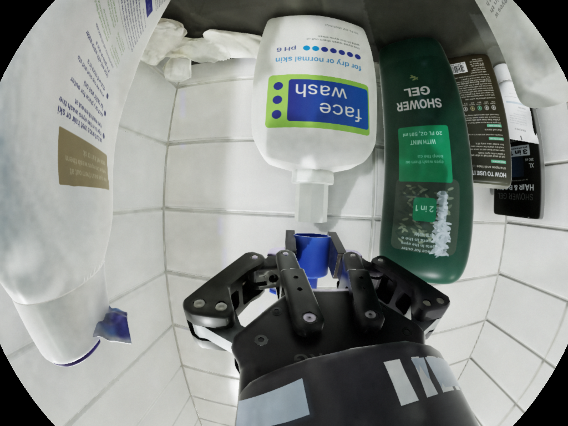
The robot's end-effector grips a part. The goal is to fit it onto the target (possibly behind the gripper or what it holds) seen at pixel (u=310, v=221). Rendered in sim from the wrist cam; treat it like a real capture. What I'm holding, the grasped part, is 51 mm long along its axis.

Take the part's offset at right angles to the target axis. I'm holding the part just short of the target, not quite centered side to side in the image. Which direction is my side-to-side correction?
Leftward.
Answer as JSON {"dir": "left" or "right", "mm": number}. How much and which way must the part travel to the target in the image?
{"dir": "left", "mm": 2}
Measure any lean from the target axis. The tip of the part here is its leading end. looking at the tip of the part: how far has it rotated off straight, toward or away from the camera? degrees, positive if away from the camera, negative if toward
+2.9°
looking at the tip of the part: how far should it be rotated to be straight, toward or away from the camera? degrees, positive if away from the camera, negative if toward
-2.9°
